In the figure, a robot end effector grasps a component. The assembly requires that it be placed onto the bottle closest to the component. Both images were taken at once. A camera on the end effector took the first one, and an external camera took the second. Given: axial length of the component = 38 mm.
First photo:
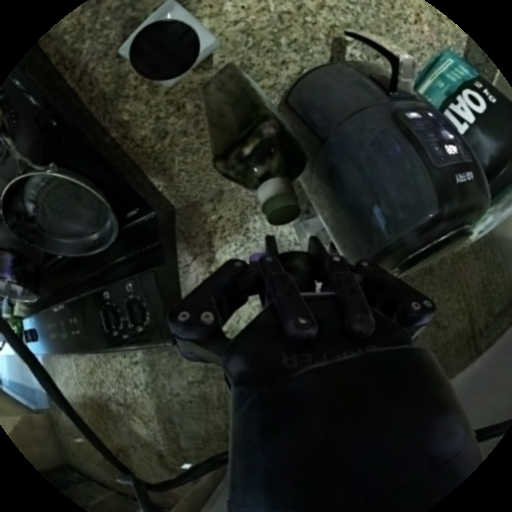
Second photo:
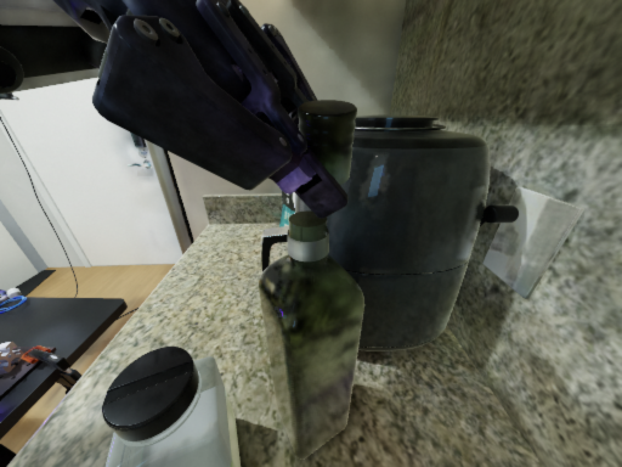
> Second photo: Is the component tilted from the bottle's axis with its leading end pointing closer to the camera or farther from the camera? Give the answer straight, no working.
farther

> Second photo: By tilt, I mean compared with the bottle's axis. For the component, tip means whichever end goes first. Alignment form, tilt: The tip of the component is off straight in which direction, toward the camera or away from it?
The tip is off straight by 13.9° away from the camera.

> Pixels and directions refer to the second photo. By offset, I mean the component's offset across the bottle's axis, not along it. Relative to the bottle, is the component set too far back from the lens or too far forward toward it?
Too far forward toward the lens, 2.5 mm.

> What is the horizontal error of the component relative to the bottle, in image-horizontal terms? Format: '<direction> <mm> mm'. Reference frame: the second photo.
right 11.2 mm

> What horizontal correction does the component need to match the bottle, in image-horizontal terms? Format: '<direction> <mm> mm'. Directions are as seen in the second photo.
left 11.2 mm
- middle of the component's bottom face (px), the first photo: (293, 258)
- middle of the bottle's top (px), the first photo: (284, 215)
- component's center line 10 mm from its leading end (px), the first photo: (294, 271)
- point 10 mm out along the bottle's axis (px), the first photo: (288, 226)
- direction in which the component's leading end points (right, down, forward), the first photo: [0.00, -0.93, 0.37]
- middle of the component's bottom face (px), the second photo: (325, 174)
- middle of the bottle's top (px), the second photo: (307, 218)
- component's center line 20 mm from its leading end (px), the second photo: (326, 141)
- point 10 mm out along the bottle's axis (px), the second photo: (307, 205)
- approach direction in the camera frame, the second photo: [0.01, 0.88, 0.48]
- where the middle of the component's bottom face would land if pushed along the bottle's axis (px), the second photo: (323, 219)
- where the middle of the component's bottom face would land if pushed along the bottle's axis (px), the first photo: (281, 223)
